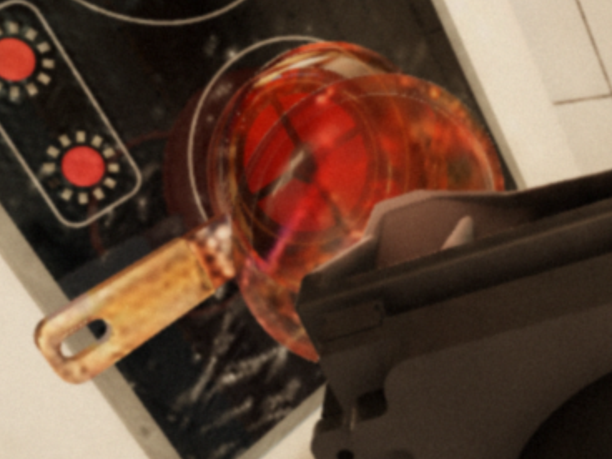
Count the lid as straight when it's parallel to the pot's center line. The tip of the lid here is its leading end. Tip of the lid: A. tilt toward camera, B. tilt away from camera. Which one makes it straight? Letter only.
A
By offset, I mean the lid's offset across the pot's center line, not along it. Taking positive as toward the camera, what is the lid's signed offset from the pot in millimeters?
+18.9 mm
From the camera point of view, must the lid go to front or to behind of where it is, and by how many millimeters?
To behind, 18.9 mm
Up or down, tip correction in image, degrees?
Down 13.1°
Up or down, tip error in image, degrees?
Up 13.1°
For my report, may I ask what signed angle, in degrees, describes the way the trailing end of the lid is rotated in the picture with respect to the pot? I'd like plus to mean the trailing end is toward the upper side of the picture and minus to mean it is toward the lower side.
-13.1°
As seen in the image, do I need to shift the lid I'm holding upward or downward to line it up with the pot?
upward
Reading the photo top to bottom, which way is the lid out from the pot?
Toward the bottom
